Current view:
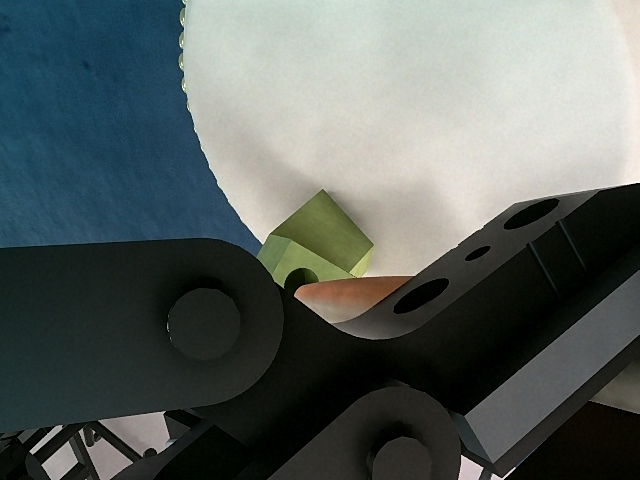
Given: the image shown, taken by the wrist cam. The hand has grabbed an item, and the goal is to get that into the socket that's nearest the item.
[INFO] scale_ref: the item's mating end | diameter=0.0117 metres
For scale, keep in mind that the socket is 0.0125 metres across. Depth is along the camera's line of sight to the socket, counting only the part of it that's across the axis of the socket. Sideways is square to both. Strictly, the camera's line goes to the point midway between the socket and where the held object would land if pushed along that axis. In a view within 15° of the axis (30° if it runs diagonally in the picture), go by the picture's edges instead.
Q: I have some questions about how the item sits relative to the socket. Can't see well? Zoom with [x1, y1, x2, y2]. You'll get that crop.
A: [240, 240, 340, 340]
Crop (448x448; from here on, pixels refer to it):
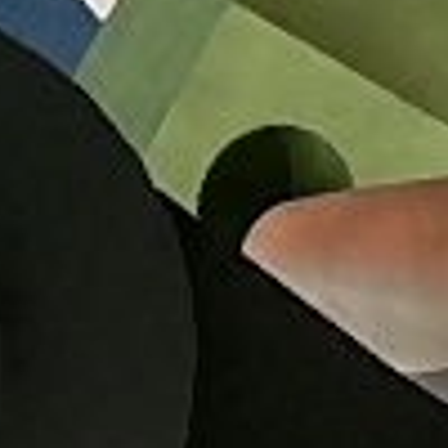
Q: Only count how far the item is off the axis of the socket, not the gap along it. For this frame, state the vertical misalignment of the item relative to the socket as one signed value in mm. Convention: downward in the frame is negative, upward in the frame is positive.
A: -3 mm
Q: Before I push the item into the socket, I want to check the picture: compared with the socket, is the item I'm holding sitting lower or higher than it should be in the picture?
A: lower
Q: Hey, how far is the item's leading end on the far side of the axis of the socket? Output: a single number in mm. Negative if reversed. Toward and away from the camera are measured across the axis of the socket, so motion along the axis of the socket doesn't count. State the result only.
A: -1
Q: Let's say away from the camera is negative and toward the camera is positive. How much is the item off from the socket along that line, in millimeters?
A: +1 mm
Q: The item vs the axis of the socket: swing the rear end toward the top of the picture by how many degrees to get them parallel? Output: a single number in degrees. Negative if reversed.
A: -6
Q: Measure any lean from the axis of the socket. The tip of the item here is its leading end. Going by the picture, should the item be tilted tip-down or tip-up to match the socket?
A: tip-up
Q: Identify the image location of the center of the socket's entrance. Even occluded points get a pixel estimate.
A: (277, 206)
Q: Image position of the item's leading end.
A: (295, 264)
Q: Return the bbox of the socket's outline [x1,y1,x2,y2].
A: [197, 124, 355, 288]
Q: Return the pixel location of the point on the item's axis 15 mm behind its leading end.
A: (365, 274)
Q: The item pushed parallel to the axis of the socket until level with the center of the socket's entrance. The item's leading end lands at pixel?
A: (249, 239)
